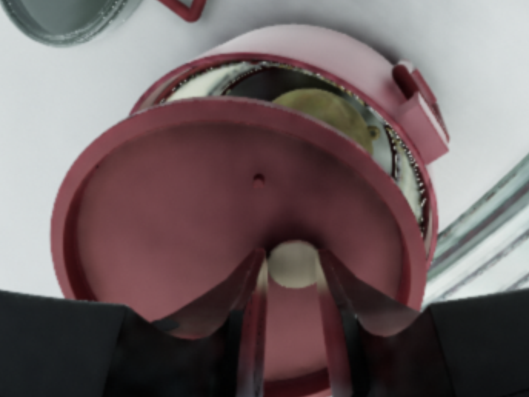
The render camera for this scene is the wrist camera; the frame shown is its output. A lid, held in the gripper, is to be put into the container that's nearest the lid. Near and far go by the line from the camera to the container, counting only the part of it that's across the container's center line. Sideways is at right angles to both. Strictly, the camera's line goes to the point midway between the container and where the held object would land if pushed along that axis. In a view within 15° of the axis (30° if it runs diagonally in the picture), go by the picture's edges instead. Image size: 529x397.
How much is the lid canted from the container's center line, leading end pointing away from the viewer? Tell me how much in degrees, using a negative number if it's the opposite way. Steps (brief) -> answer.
Leading end at (233, 274)
10 mm back along its center line: (230, 290)
If it were straight, that would be at (224, 291)
The difference has a component of 3.3 px toward the viewer
At about 1.61 px/mm, that's 3.3 / 1.61 = 2.0 mm
Its back end leans asin(2.0 / 10) = 12° that way, so its leading end points away from the viewer
=> 12
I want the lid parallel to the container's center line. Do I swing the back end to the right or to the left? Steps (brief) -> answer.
Leading end at (233, 274)
10 mm back along its center line: (230, 290)
If it were straight, that would be at (224, 291)
The difference has a component of 4.5 px to the right
At about 2.65 px/mm, that's 4.5 / 2.65 = 1.7 mm
Its back end leans asin(1.7 / 10) = 10° that way, so its leading end points to the left
=> left
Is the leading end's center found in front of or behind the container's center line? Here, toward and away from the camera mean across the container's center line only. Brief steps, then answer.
Leading end at (233, 274), container at (258, 227)
Gap along the axis ≈ 18.8 mm
Pushed straight in, it lands at (249, 246)
Its miss has a component of 21.2 px away from the viewer
Scale that way ≈ 1.71 px/mm
Offset = 21.2 / 1.71 = 12.4 mm
=> behind
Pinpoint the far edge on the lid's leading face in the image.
(188, 366)
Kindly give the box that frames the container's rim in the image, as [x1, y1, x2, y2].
[119, 60, 432, 336]
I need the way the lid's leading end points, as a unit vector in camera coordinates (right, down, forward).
[-0.04, -0.32, 0.95]
